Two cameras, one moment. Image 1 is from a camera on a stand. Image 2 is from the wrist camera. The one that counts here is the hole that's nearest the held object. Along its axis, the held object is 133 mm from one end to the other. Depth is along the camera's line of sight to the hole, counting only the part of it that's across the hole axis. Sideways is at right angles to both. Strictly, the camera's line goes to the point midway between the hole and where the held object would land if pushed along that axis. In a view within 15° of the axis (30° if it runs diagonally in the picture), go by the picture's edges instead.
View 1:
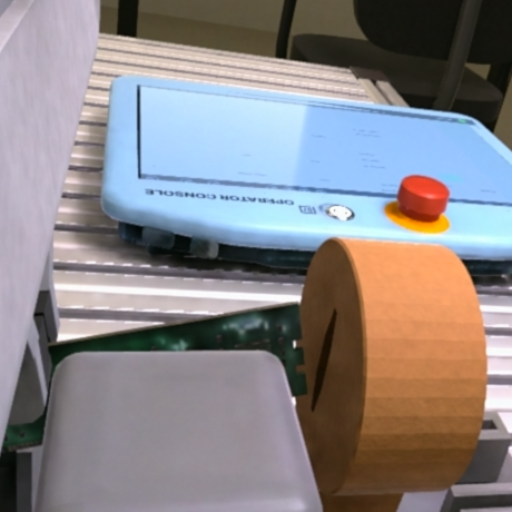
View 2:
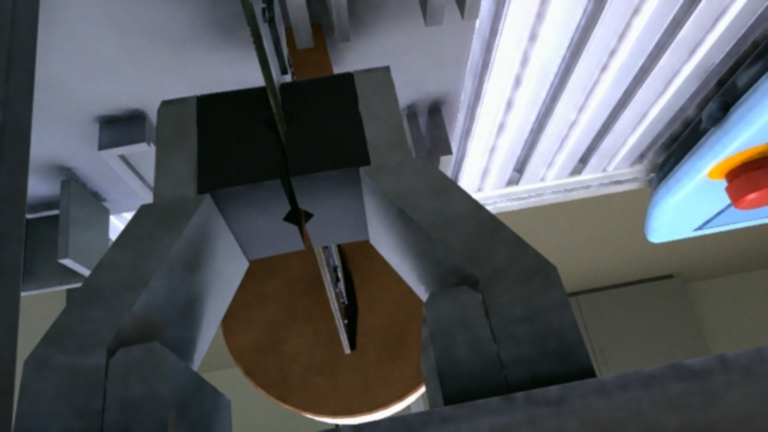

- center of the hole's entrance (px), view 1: (323, 362)
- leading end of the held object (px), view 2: (340, 297)
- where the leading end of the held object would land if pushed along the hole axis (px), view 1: (326, 349)
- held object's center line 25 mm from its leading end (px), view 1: (201, 368)
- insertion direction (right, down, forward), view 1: [0.96, 0.06, 0.28]
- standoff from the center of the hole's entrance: 6 mm
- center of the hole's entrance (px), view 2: (341, 287)
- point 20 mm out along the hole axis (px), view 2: (333, 264)

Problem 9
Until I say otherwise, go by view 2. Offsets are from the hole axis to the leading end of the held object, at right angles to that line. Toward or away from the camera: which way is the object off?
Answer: Toward the camera
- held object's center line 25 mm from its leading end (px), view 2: (324, 240)
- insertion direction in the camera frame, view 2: [0.02, 0.38, 0.92]
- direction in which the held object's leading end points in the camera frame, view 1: [0.97, -0.16, 0.16]
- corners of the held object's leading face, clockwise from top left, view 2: (331, 249), (335, 248), (350, 352), (345, 353)
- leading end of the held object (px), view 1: (303, 349)
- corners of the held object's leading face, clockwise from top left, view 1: (298, 300), (298, 303), (307, 394), (306, 391)
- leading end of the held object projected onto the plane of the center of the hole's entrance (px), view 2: (342, 303)

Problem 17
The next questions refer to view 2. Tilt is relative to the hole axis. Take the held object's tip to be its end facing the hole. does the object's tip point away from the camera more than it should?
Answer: no
